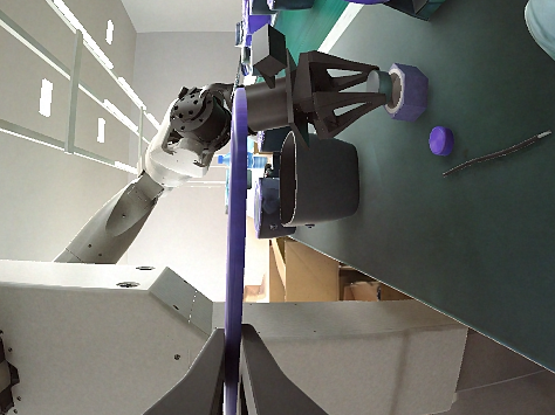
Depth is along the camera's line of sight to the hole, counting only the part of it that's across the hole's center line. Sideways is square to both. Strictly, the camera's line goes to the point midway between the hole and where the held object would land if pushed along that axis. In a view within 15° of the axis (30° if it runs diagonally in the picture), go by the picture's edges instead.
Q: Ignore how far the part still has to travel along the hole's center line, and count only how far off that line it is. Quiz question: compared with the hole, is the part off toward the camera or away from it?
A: Away from it
